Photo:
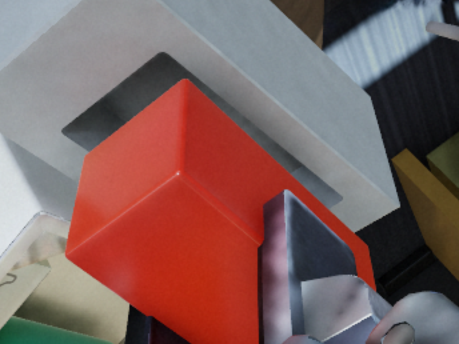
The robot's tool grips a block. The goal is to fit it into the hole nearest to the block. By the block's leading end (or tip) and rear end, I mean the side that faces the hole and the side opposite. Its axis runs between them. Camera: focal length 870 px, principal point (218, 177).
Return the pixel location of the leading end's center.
(231, 201)
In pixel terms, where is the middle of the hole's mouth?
(209, 167)
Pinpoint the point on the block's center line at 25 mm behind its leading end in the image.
(234, 286)
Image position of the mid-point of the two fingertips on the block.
(240, 266)
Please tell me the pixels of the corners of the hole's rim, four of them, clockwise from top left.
(58, 131), (162, 49), (345, 199), (246, 258)
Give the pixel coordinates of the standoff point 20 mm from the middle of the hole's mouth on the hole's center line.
(214, 235)
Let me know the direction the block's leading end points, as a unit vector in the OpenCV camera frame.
[-0.01, -0.62, 0.78]
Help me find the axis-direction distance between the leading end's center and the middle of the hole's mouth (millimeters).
11.4 mm
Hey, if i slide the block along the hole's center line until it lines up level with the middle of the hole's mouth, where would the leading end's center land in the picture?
(228, 163)
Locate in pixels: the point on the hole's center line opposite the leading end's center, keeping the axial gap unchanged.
(212, 205)
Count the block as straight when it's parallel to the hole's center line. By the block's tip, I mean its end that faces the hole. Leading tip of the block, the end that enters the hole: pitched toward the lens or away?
Away
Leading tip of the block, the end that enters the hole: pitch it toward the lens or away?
Toward the lens
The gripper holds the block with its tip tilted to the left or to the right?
The tip is tilted to the right.
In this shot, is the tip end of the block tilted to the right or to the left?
It's tilted to the right.
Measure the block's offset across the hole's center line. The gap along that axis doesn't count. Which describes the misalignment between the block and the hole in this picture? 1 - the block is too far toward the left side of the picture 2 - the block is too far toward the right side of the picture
2
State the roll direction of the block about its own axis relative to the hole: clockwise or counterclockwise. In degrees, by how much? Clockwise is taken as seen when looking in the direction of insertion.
0 deg
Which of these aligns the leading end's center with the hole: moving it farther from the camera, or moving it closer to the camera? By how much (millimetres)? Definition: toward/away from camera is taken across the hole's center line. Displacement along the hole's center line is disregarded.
Farther, 0.5 mm
